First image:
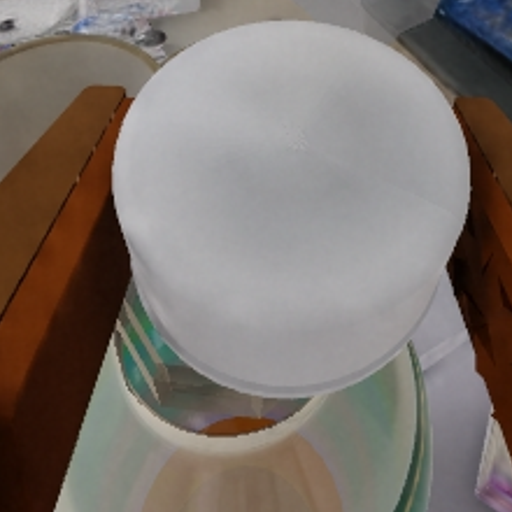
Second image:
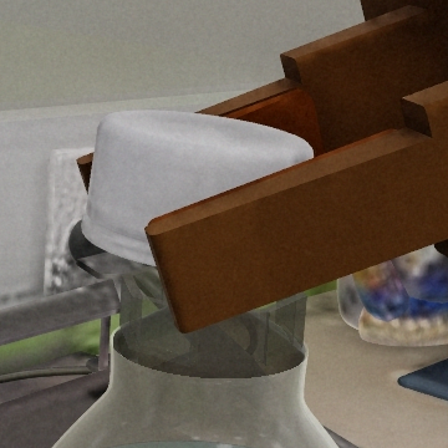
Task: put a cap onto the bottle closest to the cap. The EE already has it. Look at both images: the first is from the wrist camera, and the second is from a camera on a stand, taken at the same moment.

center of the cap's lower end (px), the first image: (289,227)
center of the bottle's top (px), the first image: (231,261)
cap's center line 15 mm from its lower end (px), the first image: (294,144)
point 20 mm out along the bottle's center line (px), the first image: (227,140)
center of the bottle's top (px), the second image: (213,285)
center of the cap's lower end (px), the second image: (191,243)
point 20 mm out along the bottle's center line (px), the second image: (222,138)
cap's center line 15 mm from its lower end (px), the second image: (206,136)
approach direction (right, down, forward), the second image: [-0.06, 0.97, 0.23]
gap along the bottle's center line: 4.2 mm
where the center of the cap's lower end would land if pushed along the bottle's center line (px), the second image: (189,273)
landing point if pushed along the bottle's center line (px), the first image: (287,248)
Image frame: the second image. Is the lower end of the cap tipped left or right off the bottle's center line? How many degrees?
left, 4.3°
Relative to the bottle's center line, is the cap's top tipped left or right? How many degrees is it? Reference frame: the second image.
right, 4.3°
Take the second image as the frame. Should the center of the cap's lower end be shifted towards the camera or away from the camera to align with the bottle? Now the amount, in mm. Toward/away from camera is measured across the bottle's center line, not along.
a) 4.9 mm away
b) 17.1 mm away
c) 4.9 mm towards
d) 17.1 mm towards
c
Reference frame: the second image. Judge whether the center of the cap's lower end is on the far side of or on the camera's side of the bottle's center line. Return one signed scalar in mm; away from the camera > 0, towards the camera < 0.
4.9
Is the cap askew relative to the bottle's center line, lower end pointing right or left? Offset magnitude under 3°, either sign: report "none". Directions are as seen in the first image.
none
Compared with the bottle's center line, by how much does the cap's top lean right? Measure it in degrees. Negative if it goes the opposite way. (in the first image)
-0.9
